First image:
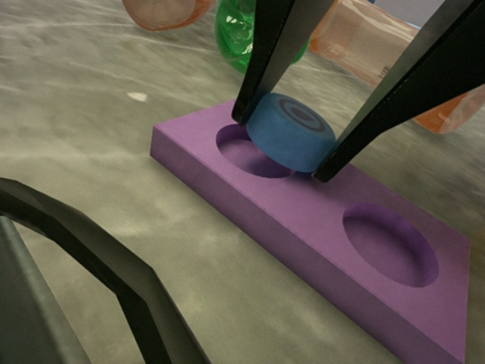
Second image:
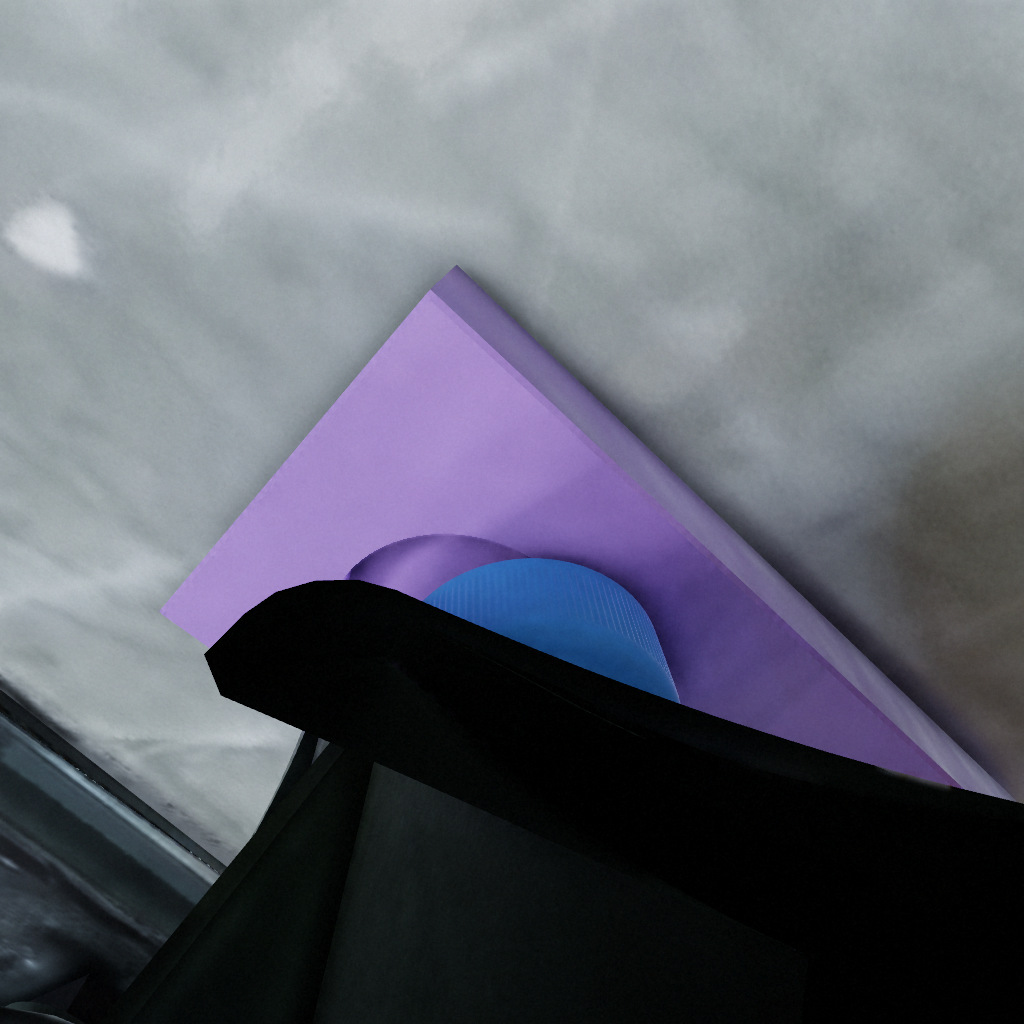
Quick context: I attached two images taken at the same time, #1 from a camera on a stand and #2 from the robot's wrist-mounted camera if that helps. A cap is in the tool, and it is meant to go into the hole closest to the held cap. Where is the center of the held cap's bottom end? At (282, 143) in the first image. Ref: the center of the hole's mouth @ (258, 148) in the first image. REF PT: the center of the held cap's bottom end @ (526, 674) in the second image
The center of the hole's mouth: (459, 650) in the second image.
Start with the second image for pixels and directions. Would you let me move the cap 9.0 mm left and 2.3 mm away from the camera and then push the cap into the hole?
Not yet. Tilt the cap's tail end 9.4° left and 3.4° away from the camera, pivoting on its leading end. Then make that move, and slide it straight in.
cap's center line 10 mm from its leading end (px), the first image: (296, 123)
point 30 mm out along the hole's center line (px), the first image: (286, 78)
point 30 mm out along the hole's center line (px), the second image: (400, 856)
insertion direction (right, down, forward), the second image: [0.12, -0.47, 0.87]
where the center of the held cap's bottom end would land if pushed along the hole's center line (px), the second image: (530, 652)
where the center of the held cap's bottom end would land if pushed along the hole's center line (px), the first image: (279, 151)
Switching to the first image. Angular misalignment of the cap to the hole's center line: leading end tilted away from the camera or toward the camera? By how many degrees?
toward, 5.3°
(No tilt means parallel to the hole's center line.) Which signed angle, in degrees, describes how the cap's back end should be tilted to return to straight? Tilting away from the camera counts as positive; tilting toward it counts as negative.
-5.3°
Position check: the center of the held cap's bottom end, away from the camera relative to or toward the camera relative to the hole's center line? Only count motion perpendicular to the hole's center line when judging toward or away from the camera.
away
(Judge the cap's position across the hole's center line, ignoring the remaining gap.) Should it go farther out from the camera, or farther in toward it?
Farther in toward the camera, 4.1 mm.
